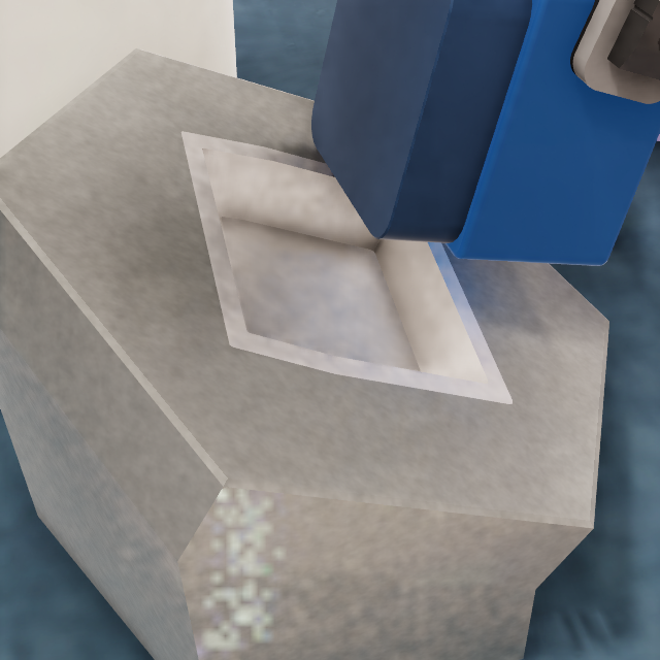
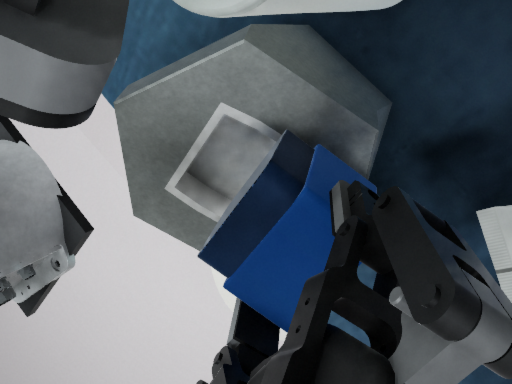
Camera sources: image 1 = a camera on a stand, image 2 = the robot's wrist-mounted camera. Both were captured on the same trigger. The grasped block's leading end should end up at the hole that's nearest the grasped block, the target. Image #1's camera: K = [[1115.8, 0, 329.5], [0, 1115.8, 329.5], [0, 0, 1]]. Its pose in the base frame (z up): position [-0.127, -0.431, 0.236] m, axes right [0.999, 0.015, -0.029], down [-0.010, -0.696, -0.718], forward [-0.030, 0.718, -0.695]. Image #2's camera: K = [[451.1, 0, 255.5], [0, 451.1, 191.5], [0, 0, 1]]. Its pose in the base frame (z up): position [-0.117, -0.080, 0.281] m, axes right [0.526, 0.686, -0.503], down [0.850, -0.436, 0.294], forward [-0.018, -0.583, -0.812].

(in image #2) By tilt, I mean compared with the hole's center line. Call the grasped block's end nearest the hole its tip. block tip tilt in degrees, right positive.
6
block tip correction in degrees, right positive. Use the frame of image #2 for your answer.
-6
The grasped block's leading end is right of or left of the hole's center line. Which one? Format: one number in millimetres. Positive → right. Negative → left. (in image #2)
+33.7
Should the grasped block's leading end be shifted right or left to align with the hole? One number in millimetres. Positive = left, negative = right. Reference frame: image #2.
+33.7
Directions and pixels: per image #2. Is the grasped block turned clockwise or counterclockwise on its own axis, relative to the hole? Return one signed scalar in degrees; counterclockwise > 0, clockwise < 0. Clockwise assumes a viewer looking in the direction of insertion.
0
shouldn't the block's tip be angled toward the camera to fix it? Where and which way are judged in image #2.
yes
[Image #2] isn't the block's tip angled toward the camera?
no
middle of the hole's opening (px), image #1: (339, 258)
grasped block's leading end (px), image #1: (446, 197)
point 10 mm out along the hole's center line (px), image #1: (359, 225)
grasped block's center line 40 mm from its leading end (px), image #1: (494, 41)
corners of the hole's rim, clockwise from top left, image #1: (200, 141), (407, 196), (489, 384), (249, 341)
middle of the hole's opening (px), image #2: (241, 179)
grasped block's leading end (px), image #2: (297, 197)
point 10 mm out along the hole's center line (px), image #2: (237, 189)
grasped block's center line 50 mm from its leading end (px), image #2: (284, 242)
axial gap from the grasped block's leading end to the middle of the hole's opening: 12.0 mm
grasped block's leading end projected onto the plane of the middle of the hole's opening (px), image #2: (299, 184)
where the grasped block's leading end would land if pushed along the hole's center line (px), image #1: (422, 234)
